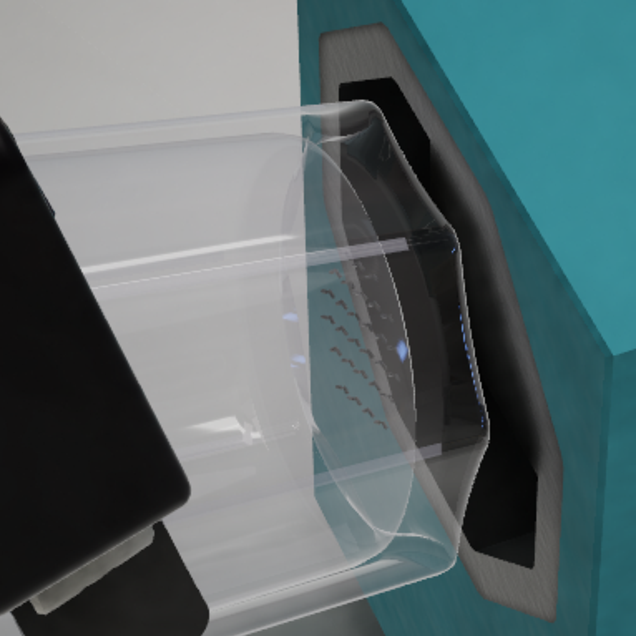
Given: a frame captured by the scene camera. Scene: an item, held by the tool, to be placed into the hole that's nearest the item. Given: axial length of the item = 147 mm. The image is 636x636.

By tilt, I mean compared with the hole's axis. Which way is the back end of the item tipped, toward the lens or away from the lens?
Toward the lens

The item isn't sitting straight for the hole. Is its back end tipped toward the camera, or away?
Toward

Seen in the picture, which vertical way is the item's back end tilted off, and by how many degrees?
Up, 6°

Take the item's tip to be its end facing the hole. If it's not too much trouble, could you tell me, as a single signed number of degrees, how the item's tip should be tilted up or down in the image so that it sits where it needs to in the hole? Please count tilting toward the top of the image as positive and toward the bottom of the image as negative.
+6°

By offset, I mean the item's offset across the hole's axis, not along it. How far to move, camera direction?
1.6 mm toward the camera.

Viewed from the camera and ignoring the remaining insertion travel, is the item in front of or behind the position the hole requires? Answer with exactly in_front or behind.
behind
